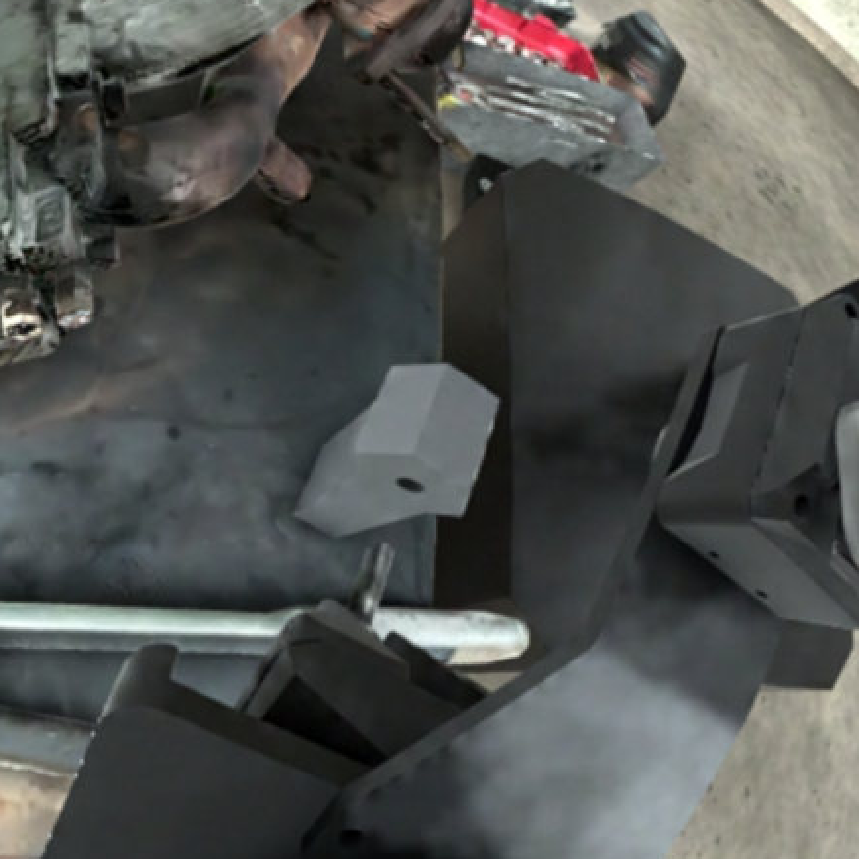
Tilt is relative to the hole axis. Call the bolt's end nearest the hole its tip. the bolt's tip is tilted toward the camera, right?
no
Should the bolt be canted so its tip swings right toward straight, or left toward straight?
Right
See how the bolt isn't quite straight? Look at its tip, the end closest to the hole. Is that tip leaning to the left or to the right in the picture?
Left
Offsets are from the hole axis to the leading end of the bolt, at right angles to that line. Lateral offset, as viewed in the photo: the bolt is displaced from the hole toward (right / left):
Left
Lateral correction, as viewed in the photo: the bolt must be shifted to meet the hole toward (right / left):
Right
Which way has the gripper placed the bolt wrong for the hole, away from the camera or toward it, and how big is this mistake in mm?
Away from the camera, 9.8 mm.
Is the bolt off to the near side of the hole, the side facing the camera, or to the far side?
far
